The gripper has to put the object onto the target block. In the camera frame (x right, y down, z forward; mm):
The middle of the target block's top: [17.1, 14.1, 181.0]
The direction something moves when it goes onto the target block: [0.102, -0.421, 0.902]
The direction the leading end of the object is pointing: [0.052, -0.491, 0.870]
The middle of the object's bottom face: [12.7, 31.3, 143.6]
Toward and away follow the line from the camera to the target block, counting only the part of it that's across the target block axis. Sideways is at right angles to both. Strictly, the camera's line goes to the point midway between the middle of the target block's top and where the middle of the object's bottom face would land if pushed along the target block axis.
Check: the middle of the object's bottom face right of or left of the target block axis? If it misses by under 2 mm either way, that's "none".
none
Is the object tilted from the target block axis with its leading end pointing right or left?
left
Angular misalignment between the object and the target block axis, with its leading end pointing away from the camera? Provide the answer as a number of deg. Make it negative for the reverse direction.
-4
